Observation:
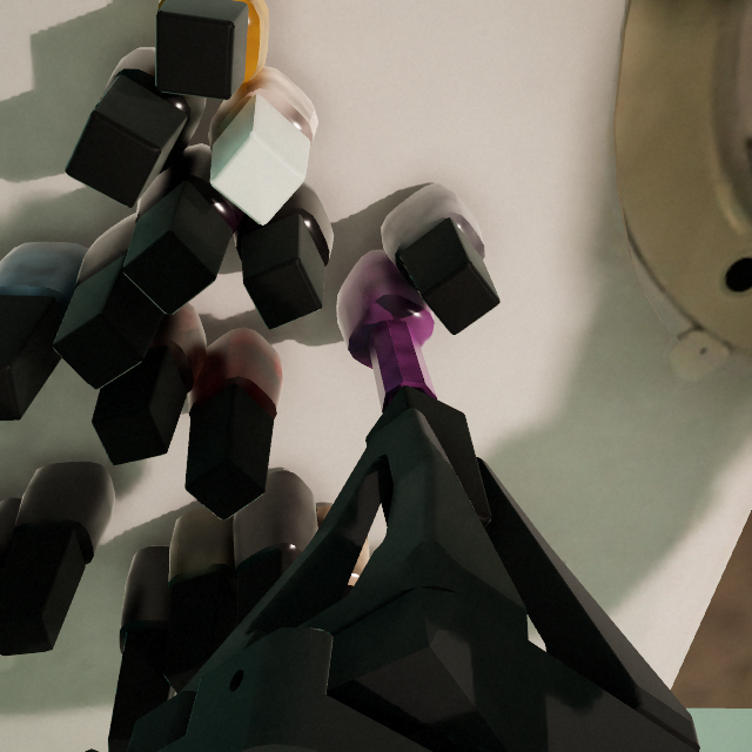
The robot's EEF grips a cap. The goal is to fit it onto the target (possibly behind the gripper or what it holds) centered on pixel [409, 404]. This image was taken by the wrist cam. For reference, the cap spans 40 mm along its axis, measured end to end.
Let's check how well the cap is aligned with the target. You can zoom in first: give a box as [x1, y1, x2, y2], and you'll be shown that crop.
[310, 330, 480, 500]
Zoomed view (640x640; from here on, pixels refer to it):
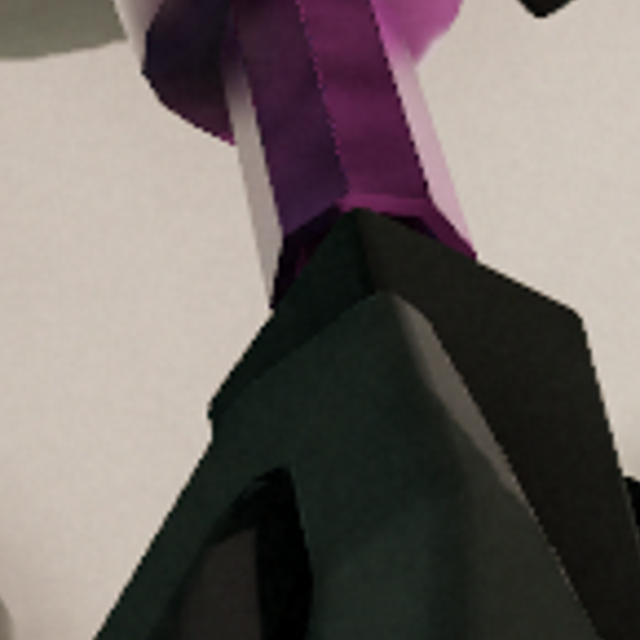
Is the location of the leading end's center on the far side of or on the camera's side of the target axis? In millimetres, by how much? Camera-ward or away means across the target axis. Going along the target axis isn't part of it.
far side, 1.5 mm
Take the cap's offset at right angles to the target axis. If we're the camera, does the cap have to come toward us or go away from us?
toward us
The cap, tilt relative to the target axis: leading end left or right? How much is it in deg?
0°
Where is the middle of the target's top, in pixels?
(371, 281)
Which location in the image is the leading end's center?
(394, 366)
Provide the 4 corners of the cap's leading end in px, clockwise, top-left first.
(351, 199), (591, 316), (434, 521), (198, 415)
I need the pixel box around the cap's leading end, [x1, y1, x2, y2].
[198, 199, 591, 521]
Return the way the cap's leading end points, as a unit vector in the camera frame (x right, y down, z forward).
[-0.10, -0.50, 0.86]
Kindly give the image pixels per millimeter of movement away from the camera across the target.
11.8
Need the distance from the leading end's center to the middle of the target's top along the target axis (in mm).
8.7 mm
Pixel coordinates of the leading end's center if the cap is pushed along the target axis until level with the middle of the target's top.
(376, 298)
